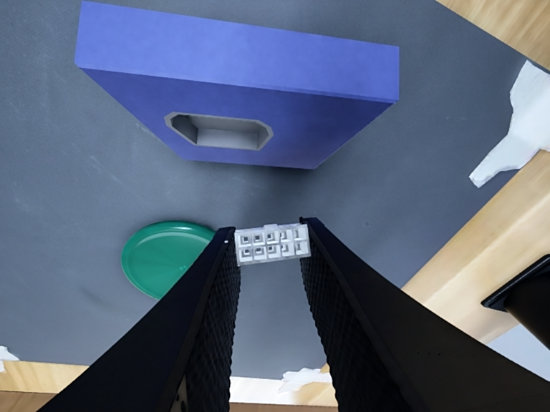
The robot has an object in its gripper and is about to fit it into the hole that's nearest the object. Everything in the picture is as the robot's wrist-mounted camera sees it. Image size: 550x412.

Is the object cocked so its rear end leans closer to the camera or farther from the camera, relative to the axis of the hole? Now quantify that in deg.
closer, 3.8 degrees
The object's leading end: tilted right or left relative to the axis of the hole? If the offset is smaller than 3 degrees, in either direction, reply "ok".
left
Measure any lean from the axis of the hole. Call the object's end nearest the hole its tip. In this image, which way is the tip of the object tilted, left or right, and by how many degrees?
Left, 8.4 degrees
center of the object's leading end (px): (268, 225)
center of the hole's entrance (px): (223, 135)
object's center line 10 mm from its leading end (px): (271, 253)
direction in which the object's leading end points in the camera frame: [-0.11, -0.99, 0.11]
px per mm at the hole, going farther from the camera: 1.1
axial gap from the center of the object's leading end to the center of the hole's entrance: 32.2 mm
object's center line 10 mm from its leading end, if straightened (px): (266, 253)
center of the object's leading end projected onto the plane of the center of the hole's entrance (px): (272, 138)
